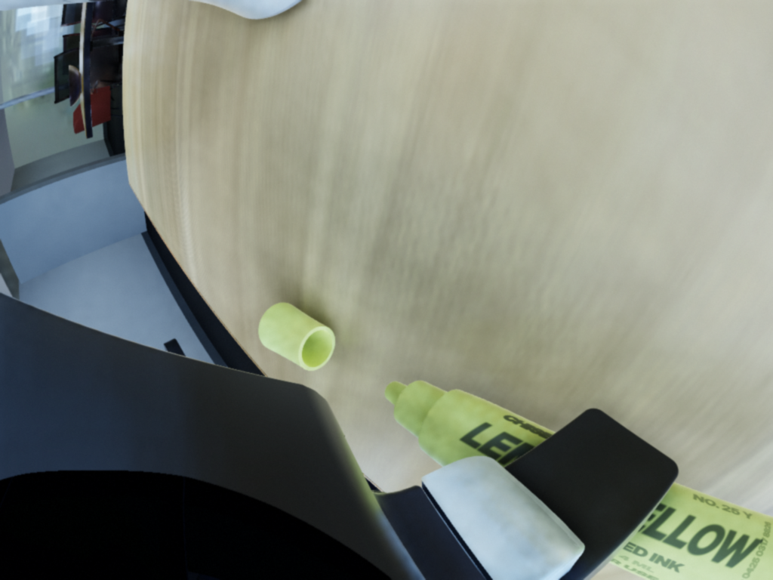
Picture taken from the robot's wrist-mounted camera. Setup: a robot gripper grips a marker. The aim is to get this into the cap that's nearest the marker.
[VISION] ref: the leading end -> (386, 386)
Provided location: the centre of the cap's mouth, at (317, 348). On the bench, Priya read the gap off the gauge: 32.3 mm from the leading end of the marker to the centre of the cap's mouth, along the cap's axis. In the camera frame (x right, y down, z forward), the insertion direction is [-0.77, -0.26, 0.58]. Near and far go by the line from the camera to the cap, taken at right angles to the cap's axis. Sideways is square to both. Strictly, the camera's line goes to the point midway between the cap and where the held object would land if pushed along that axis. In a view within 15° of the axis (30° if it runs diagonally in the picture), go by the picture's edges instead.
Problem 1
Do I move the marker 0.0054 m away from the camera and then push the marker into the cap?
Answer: Not yet. Tilt the marker's tail end 4° up in the image and 9° away from the camera, pivoting on its leading end. Then make that move, and guide it straight in.
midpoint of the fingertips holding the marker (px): (611, 481)
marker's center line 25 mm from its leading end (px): (463, 433)
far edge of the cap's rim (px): (328, 355)
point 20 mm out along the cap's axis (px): (362, 373)
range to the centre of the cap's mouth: 11.2 cm
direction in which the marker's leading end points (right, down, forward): [-0.66, -0.23, 0.71]
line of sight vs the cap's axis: 48°
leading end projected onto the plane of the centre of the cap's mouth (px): (307, 343)
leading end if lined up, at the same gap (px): (395, 391)
